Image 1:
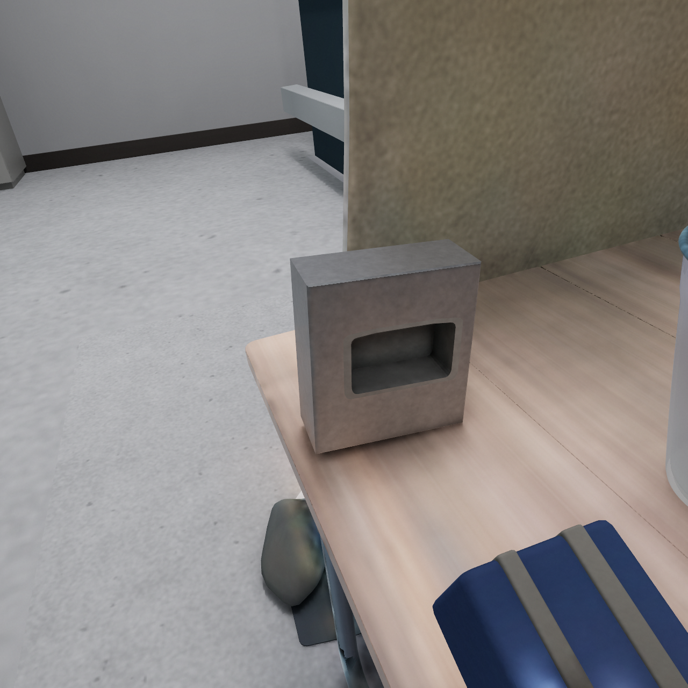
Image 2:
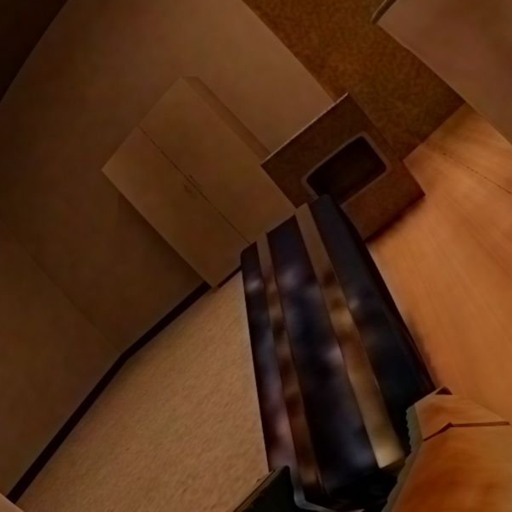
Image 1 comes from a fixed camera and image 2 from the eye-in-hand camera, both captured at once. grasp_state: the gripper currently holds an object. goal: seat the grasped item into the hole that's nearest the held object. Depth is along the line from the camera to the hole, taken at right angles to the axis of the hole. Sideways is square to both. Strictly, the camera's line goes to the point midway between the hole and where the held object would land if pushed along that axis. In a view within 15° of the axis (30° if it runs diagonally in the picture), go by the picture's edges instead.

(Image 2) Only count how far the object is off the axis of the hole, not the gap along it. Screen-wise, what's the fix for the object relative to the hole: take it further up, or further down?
Take it further up on the screen.

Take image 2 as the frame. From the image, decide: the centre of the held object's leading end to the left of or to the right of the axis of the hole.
Left

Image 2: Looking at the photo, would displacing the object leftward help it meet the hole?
No

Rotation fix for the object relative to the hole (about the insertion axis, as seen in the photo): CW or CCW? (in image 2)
CCW

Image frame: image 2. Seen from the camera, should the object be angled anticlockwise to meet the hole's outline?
Yes

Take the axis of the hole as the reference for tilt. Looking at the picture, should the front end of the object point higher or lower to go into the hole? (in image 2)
lower

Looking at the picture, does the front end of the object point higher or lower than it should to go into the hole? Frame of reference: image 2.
higher

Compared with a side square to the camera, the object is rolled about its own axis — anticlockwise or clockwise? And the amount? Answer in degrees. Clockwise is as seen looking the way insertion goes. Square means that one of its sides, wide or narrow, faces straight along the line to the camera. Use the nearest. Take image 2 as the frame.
20.0° anticlockwise

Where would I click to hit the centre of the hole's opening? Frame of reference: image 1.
[403, 357]

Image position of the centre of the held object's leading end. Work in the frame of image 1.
[517, 558]

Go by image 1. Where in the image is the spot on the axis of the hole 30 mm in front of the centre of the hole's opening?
[426, 387]

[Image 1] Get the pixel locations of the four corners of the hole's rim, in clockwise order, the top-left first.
[351, 337], [456, 319], [450, 376], [351, 395]

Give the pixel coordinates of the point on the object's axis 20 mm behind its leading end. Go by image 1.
[554, 623]

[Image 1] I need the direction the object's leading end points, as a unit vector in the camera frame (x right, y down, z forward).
[-0.36, -0.74, 0.57]

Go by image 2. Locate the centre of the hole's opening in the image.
[346, 173]

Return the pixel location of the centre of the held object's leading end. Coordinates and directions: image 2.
[298, 239]

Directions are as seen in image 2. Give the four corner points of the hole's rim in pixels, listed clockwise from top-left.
[303, 178], [360, 133], [388, 169], [331, 212]

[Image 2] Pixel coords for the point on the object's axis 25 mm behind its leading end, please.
[307, 269]

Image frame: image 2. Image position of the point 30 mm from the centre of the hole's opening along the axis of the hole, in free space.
[344, 182]

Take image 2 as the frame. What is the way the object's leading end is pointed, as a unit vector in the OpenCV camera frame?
[-0.15, -0.45, 0.88]

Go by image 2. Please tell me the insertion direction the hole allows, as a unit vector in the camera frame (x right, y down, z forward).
[0.16, -0.25, 0.96]

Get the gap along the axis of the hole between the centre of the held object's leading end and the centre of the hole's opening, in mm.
138.7

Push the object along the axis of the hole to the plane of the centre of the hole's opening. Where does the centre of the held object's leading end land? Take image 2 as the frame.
[320, 178]

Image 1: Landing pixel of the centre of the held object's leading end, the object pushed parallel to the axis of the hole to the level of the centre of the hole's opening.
[370, 348]
